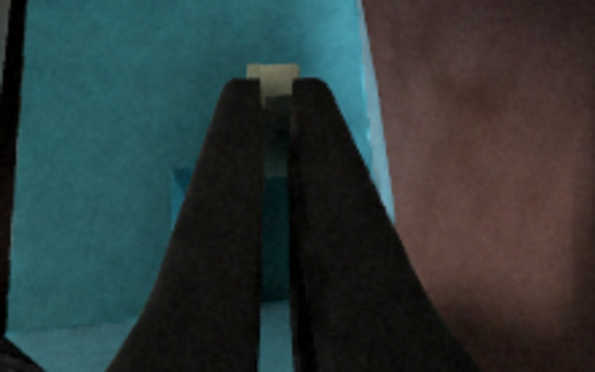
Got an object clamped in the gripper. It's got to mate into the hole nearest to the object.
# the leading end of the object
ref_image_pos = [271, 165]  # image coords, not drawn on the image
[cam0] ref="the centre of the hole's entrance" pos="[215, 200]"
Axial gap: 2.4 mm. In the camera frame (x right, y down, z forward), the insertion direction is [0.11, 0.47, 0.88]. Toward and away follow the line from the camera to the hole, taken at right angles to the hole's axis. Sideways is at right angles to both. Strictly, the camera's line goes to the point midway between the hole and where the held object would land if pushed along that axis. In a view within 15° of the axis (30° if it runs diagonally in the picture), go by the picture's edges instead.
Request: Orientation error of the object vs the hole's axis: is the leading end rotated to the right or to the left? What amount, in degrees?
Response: 11° left
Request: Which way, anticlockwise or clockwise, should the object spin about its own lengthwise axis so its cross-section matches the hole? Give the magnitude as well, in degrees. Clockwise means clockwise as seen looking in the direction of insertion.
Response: 3° clockwise
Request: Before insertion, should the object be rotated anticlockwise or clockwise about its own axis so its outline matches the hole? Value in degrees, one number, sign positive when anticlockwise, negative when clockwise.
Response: -3
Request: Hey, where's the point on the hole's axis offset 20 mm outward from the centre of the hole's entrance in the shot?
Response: [171, 114]
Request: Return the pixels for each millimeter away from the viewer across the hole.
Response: 8.1
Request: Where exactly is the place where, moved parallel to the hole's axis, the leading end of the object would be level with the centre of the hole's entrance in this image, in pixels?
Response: [274, 175]
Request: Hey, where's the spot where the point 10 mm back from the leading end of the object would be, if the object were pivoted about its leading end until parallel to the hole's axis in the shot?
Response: [254, 122]
